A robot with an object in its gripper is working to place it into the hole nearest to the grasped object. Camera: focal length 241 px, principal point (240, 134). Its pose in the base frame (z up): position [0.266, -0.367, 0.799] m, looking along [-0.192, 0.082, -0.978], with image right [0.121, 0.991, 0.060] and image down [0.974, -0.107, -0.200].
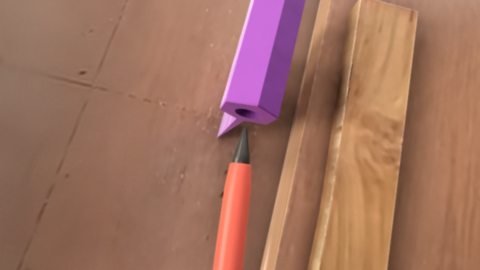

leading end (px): (245, 125)
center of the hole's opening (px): (247, 114)
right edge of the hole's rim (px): (260, 117)
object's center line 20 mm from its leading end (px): (238, 183)
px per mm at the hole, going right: 2.7
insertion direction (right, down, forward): [0.25, -0.95, 0.21]
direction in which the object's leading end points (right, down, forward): [0.12, -0.97, 0.22]

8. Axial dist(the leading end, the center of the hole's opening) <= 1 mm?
no
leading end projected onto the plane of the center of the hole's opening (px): (248, 112)
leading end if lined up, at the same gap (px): (244, 127)

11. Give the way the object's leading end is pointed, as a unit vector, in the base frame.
[-0.97, 0.24, -0.01]

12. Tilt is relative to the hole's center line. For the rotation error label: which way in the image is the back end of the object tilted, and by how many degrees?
Right, 7°

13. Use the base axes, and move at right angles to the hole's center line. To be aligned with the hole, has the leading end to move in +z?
no

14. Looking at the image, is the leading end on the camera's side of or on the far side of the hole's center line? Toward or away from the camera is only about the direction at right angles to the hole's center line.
camera's side

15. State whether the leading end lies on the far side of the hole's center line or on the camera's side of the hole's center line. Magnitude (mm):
2 mm to the camera's side
